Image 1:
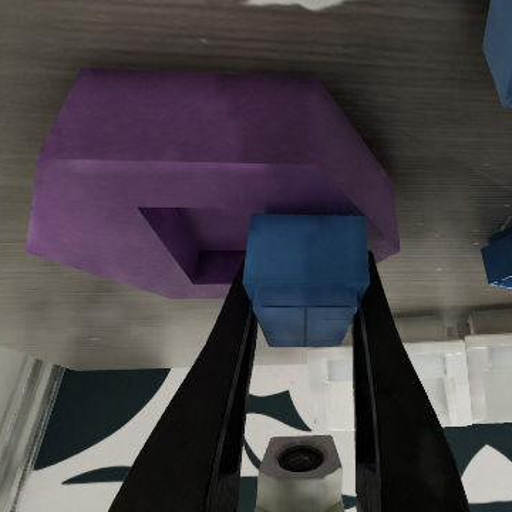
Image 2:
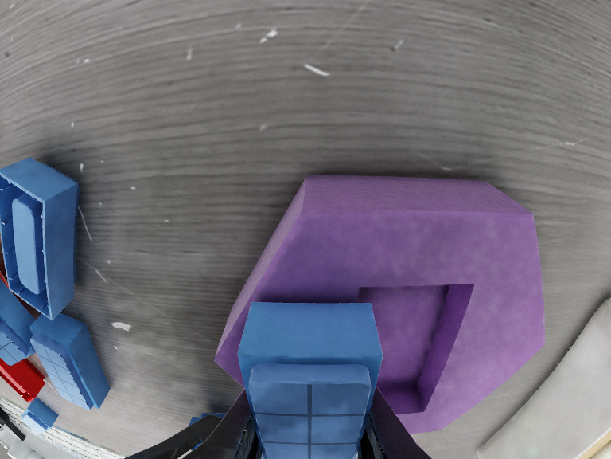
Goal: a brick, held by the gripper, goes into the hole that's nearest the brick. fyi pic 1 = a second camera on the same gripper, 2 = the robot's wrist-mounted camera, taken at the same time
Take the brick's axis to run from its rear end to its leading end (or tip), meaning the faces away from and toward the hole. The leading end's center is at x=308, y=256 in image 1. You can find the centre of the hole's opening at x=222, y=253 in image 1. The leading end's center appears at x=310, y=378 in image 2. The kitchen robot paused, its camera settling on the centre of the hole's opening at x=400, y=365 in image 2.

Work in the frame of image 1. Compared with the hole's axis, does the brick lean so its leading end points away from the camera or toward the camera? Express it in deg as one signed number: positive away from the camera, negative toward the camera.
-1

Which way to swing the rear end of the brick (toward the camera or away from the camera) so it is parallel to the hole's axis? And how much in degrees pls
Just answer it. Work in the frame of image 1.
1 deg toward

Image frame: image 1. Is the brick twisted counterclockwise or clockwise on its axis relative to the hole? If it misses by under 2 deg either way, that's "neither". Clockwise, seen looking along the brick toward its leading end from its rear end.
neither

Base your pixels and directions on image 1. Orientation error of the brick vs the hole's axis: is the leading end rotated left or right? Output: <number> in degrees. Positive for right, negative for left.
1
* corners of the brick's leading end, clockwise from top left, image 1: x=250, y=213, x=366, y=215, x=346, y=284, x=267, y=284
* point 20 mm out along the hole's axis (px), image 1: x=213, y=313
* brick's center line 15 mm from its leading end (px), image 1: x=306, y=300
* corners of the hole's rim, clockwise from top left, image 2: x=358, y=286, x=474, y=283, x=424, y=411, x=342, y=417
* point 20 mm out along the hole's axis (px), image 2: x=411, y=415
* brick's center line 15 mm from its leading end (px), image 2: x=309, y=416
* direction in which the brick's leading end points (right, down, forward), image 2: [0.03, -0.41, 0.91]
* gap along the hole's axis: 2.3 mm
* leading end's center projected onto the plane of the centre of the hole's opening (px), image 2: x=311, y=372
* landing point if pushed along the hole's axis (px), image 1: x=308, y=249
